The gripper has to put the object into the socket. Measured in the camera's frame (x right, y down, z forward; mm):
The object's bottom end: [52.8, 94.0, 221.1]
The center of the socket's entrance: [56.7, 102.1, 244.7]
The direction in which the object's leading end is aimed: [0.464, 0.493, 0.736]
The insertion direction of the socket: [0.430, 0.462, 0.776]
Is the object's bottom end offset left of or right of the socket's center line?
right

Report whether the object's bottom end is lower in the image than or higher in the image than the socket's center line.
lower

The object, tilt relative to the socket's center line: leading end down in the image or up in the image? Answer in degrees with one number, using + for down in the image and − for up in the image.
3

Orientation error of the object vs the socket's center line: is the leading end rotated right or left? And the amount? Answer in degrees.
right, 2°
